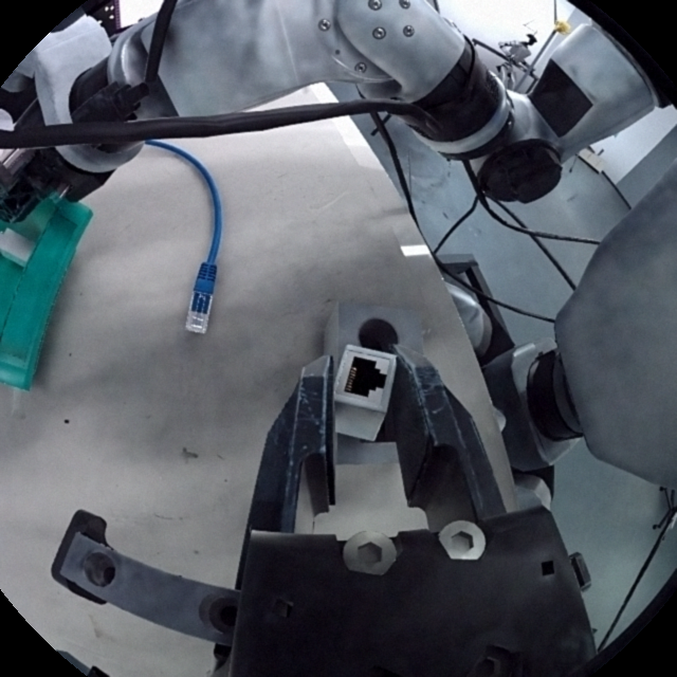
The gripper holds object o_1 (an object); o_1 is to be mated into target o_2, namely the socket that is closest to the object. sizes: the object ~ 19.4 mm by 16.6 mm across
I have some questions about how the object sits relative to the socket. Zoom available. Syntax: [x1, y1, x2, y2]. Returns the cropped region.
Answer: [240, 330, 440, 530]
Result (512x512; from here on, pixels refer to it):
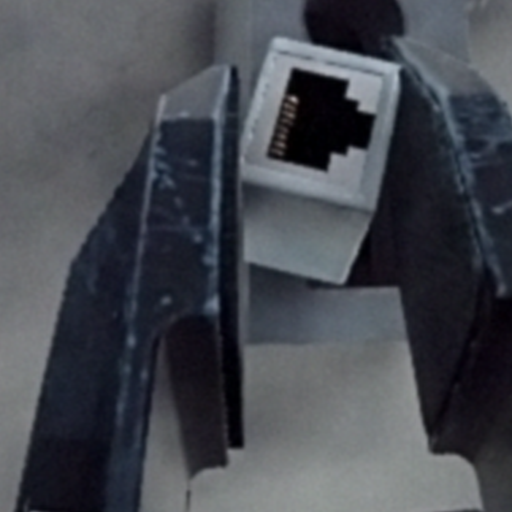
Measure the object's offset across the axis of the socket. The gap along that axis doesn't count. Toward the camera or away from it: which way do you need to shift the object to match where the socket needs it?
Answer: Away
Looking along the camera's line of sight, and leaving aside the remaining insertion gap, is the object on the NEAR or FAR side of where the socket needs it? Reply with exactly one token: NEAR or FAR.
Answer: NEAR
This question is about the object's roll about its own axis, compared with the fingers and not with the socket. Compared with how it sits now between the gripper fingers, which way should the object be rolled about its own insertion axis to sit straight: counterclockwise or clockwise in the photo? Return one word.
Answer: counterclockwise
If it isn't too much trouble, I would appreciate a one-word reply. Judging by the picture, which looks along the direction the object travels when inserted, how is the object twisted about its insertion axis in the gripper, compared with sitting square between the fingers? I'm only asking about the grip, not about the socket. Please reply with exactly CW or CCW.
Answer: CW
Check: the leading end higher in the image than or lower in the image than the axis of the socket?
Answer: Higher
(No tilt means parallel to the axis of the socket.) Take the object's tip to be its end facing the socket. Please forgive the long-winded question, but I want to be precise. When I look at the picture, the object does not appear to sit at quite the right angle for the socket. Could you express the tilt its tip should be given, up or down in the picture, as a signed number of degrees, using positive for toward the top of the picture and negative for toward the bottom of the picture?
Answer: +16°
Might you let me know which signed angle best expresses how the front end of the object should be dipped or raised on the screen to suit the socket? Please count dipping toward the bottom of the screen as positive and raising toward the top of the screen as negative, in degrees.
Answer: -16°
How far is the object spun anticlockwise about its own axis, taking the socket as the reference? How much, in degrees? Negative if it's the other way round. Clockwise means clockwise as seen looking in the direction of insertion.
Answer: -16
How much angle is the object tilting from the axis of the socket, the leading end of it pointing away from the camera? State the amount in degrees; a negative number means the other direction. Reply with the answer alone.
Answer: 9
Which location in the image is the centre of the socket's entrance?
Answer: (361, 222)
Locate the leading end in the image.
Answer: (305, 215)
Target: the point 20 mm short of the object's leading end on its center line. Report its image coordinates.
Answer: (313, 167)
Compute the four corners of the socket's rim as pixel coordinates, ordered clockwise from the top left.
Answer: (306, 156), (411, 159), (415, 286), (306, 289)
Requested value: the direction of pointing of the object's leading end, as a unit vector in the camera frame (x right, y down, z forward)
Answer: [0.01, 0.55, 0.84]
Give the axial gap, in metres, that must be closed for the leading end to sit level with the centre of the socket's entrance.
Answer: 0.006 m
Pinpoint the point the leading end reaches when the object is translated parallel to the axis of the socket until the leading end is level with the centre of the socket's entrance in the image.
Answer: (295, 218)
